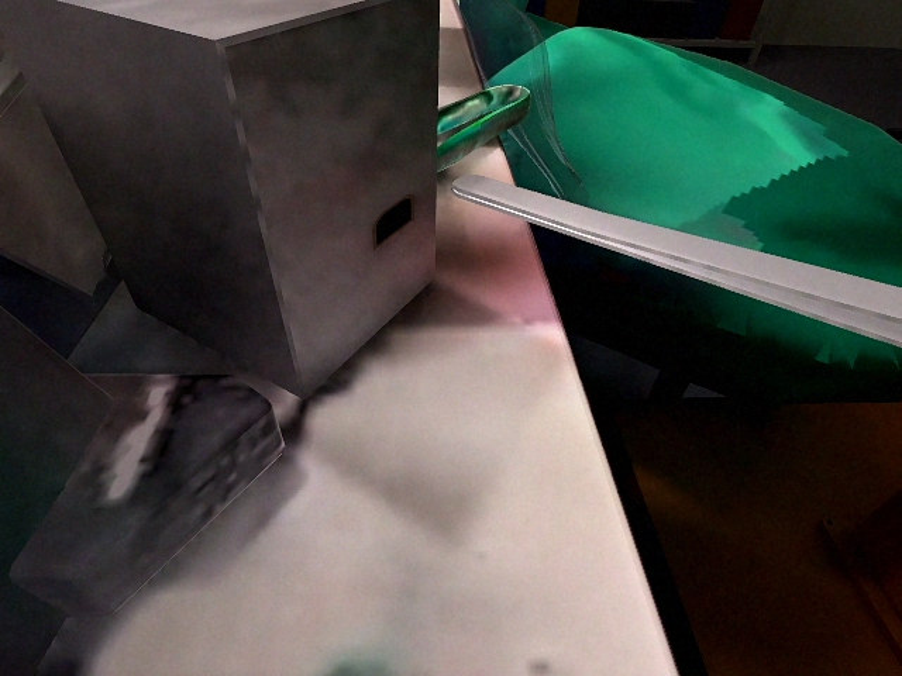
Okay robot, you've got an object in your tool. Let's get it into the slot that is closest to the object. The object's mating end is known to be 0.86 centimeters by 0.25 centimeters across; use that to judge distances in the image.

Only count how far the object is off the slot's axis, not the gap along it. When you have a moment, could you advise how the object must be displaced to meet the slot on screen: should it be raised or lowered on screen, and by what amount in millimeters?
Lowered, 10.3 mm

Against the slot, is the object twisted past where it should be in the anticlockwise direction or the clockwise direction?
clockwise

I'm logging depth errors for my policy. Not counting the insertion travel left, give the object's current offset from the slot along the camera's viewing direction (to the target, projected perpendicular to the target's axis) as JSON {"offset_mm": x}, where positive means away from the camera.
{"offset_mm": -3.2}

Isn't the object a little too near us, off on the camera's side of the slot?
Yes

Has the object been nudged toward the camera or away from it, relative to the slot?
Toward it
